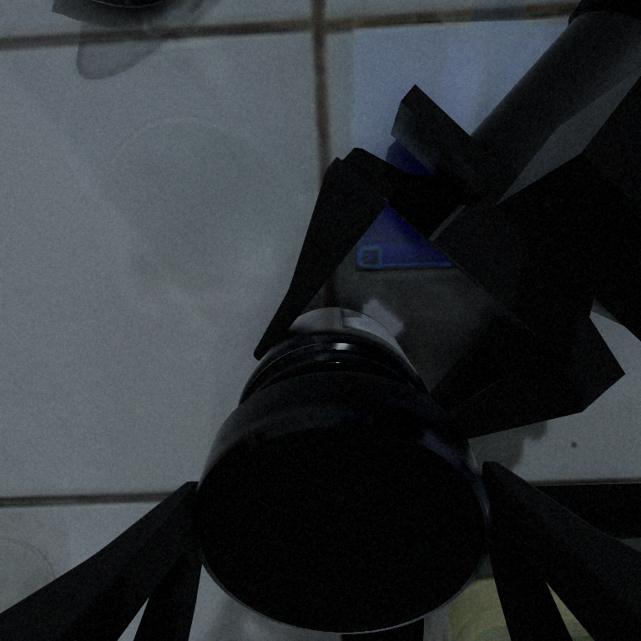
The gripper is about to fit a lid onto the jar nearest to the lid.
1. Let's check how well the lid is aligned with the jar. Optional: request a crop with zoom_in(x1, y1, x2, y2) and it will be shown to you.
zoom_in(160, 230, 550, 620)
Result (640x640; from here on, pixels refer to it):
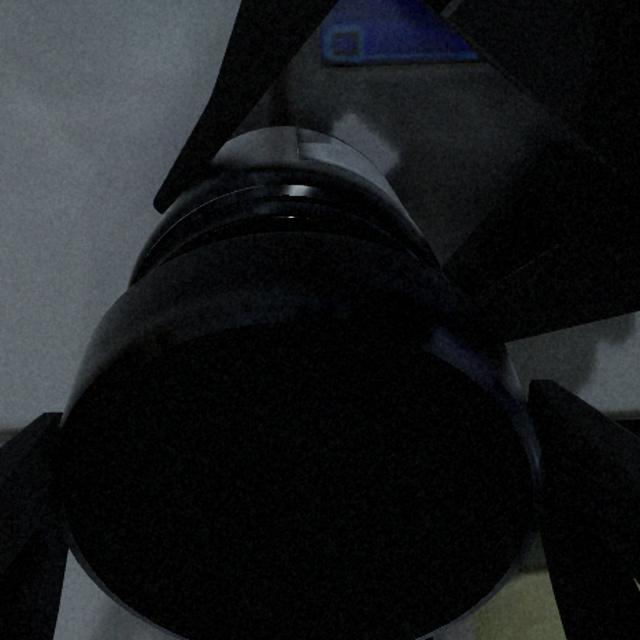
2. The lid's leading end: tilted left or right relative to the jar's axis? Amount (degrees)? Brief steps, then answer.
Leading end at (295, 417)
10 mm back along its center line: (296, 470)
If it were straight, that would be at (296, 452)
The difference has a component of 0.1 px left
At about 7.33 px/mm, that's 0.1 / 7.33 = 0.0 mm
Its tail end leans asin(0.0 / 10) = 0° that way
Answer: 0°
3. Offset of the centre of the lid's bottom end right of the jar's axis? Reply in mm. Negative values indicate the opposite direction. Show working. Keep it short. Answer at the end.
Leading end at (295, 417), jar at (287, 386)
Gap along the axis ≈ 12.3 mm
Pushed straight on, it lands at (294, 382)
Its miss has a component of 7.5 px right
Scale that way ≈ 6.14 px/mm
Offset = 7.5 / 6.14 = 1.2 mm
Answer: 1.2
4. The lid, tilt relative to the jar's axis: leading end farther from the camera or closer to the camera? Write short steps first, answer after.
Leading end at (295, 417)
10 mm back along its center line: (296, 470)
If it were straight, that would be at (296, 452)
The difference has a component of 19.6 px farther from the camera
At about 6.83 px/mm, that's 19.6 / 6.83 = 2.9 mm
Its tail end leans asin(2.9 / 10) = 17° that way, so its leading end points closer to the camera
Answer: closer
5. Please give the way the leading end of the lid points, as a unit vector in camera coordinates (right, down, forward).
[0.02, -0.43, 0.90]
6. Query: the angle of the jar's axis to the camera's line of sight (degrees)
25°
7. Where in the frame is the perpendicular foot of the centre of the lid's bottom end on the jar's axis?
(287, 423)
